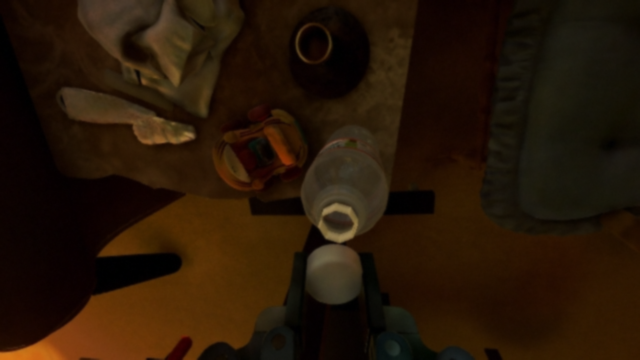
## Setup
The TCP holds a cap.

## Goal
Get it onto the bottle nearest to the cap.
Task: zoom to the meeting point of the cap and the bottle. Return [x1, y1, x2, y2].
[280, 190, 410, 320]
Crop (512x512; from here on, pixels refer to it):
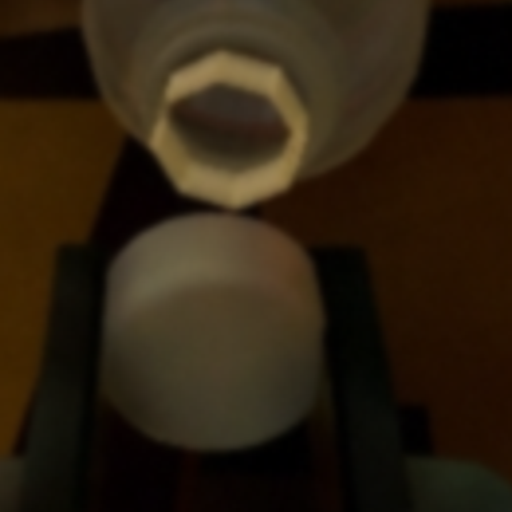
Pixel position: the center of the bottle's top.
(226, 142)
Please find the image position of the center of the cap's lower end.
(211, 305)
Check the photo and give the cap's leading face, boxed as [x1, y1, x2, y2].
[100, 211, 323, 391]
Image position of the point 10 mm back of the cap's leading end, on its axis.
(214, 363)
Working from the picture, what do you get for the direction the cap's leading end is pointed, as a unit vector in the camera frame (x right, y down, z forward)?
[0.02, -0.37, 0.93]
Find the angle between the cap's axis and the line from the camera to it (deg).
40.4°
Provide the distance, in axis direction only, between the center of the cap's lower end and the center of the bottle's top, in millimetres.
24.9 mm
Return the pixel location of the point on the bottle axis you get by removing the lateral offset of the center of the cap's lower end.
(206, 247)
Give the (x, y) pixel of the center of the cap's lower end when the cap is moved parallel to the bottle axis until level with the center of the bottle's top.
(230, 193)
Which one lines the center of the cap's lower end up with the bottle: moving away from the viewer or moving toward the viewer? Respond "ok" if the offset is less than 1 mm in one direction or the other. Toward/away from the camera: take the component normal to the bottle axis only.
Toward
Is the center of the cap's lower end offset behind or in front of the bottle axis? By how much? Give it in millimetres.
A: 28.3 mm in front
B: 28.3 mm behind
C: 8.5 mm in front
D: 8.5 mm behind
D
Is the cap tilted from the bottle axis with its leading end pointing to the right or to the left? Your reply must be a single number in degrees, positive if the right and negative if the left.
-8.3
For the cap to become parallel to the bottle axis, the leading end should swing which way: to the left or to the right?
Right
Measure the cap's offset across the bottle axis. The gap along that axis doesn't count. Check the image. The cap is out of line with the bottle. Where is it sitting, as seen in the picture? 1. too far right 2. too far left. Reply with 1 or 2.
1
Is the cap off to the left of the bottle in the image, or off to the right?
It's off to the right.
